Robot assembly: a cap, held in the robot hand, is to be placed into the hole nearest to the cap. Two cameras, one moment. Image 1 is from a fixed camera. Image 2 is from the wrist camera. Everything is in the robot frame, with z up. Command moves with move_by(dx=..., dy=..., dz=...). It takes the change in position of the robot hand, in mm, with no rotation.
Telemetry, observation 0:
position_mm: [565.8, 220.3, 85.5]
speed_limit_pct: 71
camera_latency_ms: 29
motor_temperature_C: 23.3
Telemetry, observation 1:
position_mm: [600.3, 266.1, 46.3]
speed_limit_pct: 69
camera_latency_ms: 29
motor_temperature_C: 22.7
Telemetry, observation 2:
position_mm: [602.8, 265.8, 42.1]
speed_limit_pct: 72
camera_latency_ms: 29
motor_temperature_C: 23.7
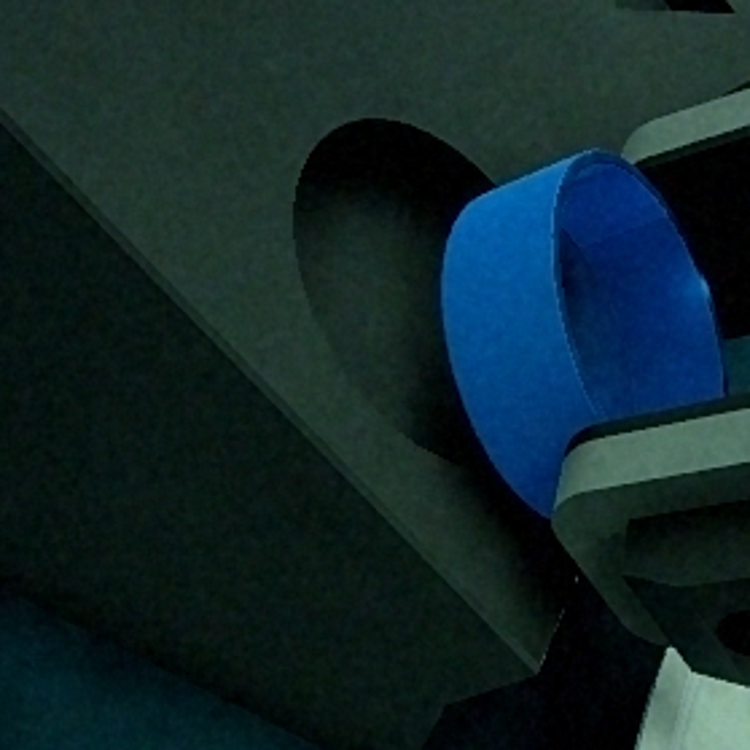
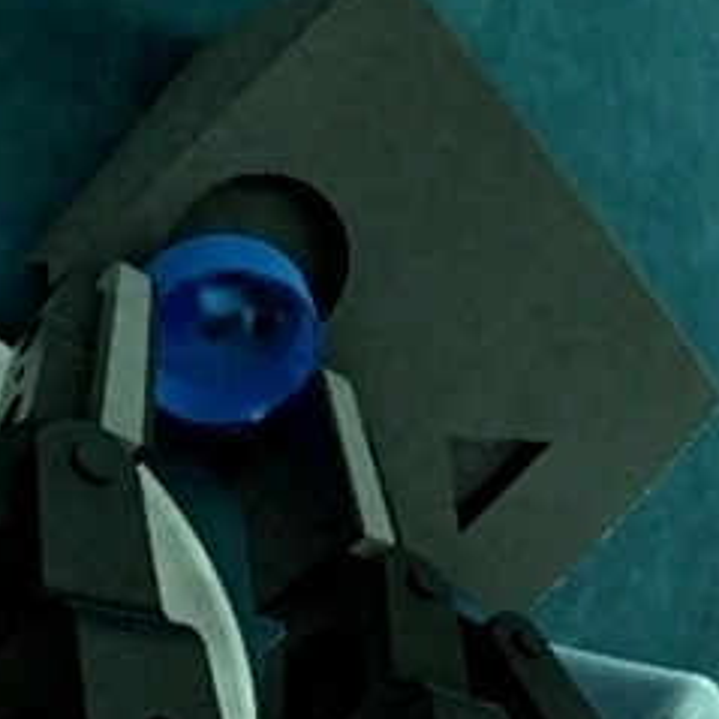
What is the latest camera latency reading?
29 ms
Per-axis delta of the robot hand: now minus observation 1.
[2.5, -0.3, -4.2]
